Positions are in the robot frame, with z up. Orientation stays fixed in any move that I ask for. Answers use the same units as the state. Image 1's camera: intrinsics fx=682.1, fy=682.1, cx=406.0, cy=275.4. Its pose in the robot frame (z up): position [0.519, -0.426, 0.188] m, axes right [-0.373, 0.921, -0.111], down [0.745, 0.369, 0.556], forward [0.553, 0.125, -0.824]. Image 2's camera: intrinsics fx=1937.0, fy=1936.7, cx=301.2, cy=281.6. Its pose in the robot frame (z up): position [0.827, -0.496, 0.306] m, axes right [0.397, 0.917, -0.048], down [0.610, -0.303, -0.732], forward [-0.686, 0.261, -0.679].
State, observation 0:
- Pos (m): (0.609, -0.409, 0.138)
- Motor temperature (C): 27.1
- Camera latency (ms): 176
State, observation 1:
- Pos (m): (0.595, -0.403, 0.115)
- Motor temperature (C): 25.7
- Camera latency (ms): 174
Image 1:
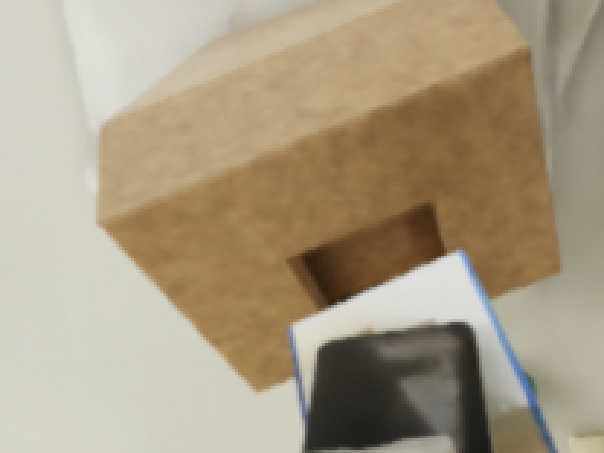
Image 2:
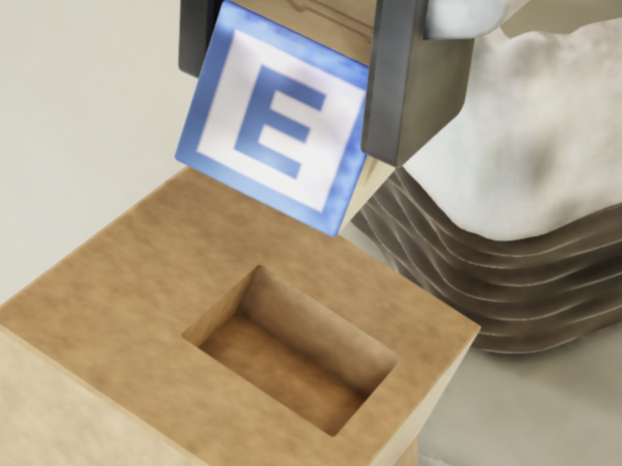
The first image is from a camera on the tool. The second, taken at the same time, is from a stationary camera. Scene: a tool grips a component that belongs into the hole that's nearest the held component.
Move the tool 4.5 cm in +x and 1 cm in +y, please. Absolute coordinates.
(0.640, -0.393, 0.115)

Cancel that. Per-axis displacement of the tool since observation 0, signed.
(-0.014, 0.006, -0.023)

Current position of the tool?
(0.595, -0.403, 0.115)

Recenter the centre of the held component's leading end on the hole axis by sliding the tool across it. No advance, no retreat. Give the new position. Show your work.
Now at (0.595, -0.403, 0.115)
Move by (0.013, 0.008, -0.005)
x: 0.595 + 0.013 = 0.608
y: -0.403 + 0.008 = -0.395
z: 0.115 - 0.005 = 0.110
=> (0.608, -0.395, 0.110)
